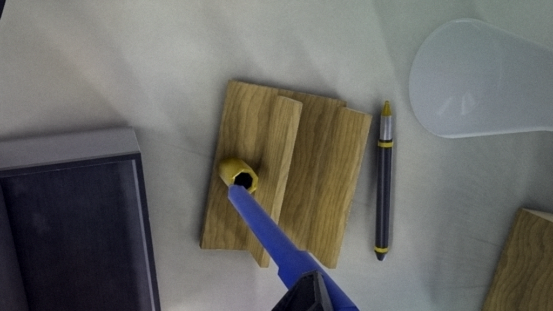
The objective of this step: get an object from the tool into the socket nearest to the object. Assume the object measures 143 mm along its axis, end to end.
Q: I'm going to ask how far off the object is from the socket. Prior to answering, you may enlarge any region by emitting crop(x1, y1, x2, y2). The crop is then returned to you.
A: crop(170, 130, 270, 230)
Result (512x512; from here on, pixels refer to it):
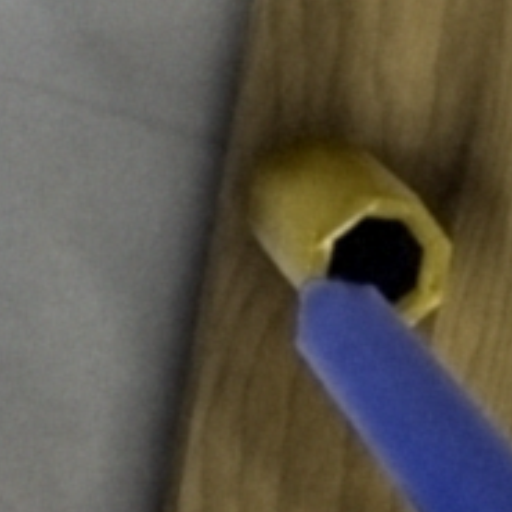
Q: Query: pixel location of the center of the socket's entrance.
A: (378, 267)
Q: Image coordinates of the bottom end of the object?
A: (311, 286)
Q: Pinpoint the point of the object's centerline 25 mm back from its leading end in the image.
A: (371, 362)
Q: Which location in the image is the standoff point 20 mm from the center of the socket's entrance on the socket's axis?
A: (431, 323)
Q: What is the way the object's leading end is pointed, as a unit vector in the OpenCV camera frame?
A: [-0.33, -0.24, 0.91]
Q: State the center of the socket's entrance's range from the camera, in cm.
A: 27.0 cm
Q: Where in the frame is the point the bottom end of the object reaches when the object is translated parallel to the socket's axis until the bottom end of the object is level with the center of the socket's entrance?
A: (290, 261)
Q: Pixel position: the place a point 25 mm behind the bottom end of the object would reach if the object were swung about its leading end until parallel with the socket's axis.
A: (375, 363)
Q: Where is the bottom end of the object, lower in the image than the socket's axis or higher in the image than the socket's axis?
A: higher
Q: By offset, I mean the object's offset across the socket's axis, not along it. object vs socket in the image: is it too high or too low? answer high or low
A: high
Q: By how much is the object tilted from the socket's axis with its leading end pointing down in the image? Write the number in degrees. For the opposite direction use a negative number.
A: 1
